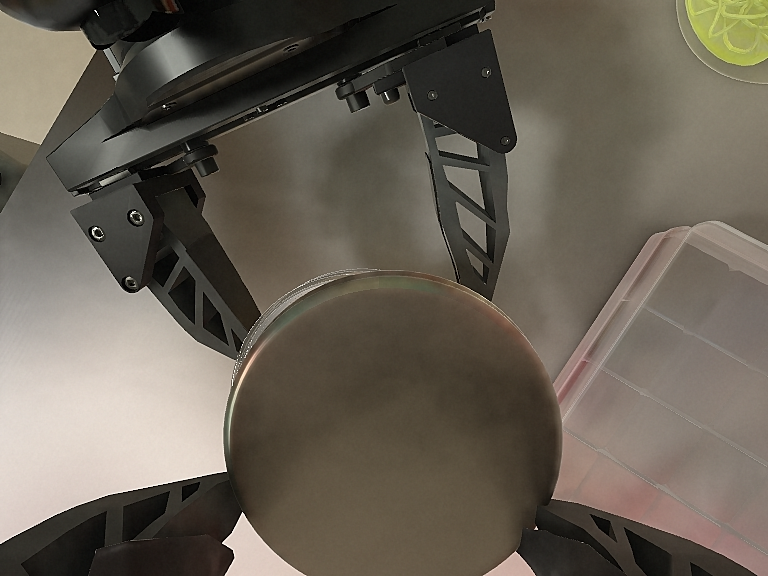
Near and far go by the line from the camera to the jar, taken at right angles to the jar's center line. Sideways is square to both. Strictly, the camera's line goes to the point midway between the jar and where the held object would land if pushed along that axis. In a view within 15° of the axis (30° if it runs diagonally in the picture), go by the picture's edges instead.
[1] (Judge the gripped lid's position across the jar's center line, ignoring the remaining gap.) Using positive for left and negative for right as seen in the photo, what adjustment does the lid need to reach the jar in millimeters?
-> +11.3 mm

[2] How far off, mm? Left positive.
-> -11.3 mm

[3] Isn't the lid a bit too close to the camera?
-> Yes

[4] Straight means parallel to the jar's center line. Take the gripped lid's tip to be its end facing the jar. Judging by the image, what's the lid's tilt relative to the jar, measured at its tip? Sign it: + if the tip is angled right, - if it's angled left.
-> -10°
